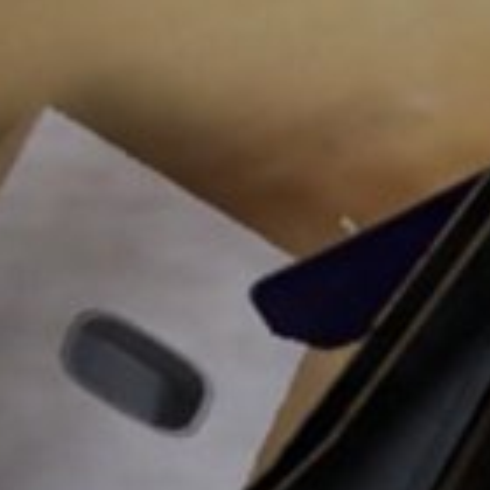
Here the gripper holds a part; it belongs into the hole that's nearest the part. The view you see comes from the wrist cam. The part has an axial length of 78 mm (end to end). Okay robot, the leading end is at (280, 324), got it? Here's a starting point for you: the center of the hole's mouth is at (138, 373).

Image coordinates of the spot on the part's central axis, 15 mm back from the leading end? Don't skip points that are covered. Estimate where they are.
(366, 284)
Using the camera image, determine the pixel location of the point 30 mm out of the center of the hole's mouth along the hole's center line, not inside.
(239, 335)
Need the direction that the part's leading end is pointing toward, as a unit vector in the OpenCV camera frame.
[-0.49, 0.36, 0.79]
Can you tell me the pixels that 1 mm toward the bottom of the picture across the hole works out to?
9.0
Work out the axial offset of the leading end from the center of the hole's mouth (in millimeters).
33.8 mm
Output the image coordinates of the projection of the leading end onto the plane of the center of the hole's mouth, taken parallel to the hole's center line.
(161, 368)
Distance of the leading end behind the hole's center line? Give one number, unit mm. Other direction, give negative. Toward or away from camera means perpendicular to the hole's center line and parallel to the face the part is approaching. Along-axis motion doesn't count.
2.9
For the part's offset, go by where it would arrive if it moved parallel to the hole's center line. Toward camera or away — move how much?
2.9 mm toward the camera.
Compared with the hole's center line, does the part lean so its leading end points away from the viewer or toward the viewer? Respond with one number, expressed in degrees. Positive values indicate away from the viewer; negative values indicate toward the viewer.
-10
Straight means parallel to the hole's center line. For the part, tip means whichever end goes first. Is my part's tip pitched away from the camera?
No.
